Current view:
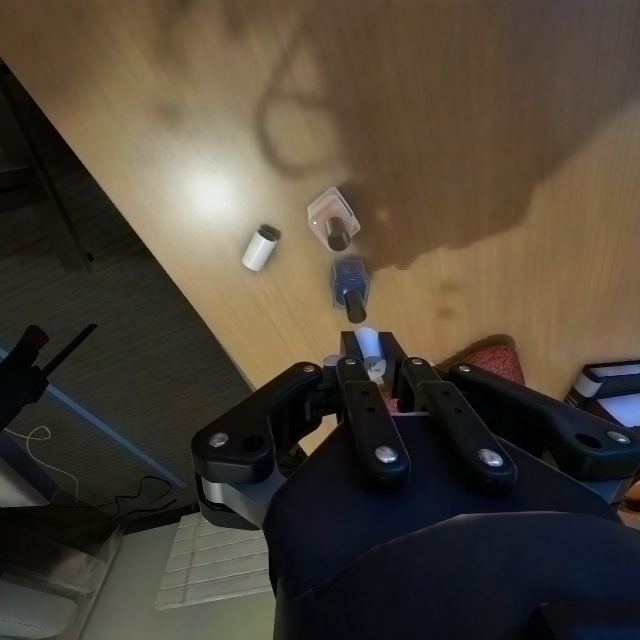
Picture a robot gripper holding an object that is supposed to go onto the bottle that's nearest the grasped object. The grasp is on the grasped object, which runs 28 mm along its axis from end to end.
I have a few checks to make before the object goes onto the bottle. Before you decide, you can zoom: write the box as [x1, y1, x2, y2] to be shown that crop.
[310, 300, 410, 400]
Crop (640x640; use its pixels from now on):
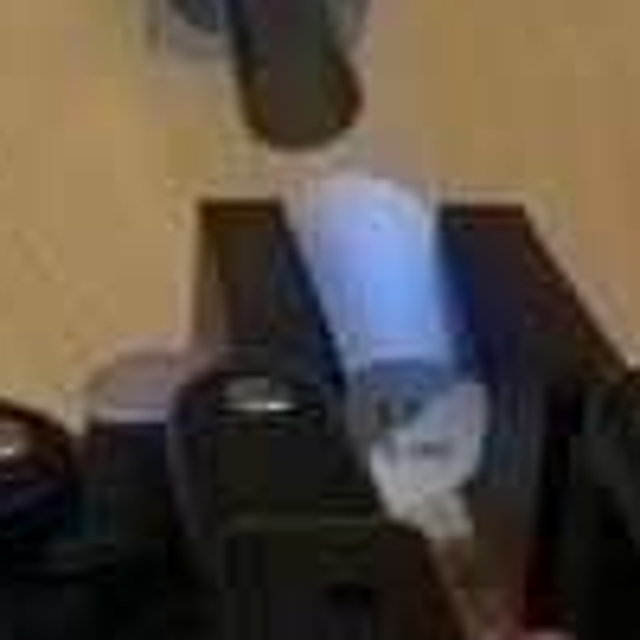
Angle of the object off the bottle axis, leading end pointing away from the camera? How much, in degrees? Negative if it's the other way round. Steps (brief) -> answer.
If it were straight, the object would be seen about 40° from end-on
It's seen about 35° from end-on
Its back end leans 40 - 35 = 5° toward the camera, so its leading end points away from the camera
Answer: +5
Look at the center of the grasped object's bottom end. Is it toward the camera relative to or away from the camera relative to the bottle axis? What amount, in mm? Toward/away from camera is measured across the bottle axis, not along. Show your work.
Leading end at [346, 250], bottle at [301, 101]
Gap along the axis ≈ 23.4 mm
Pushed straight on, it lands at [308, 113]
Its miss has a component of 13.3 px away from the camera
Scale that way ≈ 7.73 px/mm
Offset = 13.3 / 7.73 = 1.7 mm
Answer: Away, 1.7 mm
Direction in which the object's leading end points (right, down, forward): [-0.01, -0.50, 0.87]
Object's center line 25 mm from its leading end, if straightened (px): [398, 435]
